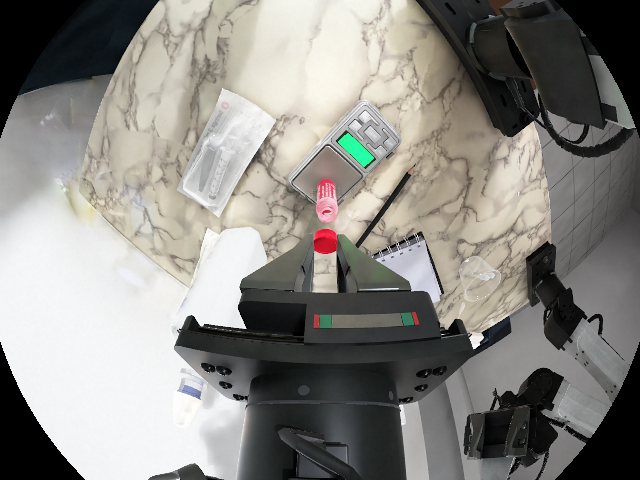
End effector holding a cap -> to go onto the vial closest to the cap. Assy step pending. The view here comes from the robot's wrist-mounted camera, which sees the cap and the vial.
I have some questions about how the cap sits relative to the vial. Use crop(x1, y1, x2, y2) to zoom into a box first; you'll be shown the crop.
crop(270, 180, 370, 280)
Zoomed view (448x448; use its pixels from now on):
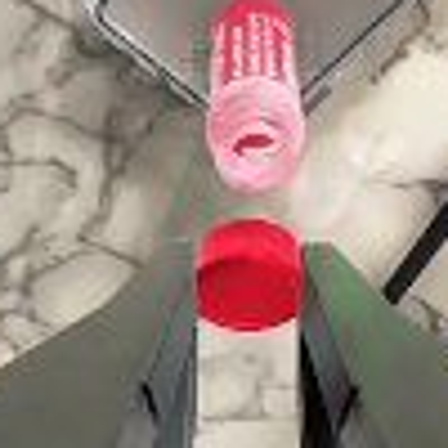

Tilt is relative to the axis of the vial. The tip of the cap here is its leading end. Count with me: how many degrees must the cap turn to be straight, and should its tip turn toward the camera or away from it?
13.7 degrees, away from the camera.

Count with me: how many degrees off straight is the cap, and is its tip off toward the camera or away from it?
13.7 degrees, toward the camera.

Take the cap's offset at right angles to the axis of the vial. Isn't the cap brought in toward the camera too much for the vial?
Yes

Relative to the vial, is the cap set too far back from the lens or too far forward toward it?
Too far forward toward the lens, 3.4 mm.
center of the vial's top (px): (255, 157)
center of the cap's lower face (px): (248, 251)
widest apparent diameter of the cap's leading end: 104 px
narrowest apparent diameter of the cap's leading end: 68 px
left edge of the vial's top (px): (213, 158)
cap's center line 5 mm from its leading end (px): (248, 276)
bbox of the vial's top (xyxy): [213, 119, 298, 192]
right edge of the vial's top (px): (298, 156)
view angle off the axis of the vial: 29.9 degrees
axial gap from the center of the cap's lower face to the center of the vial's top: 35.3 mm
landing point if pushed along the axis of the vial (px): (247, 141)
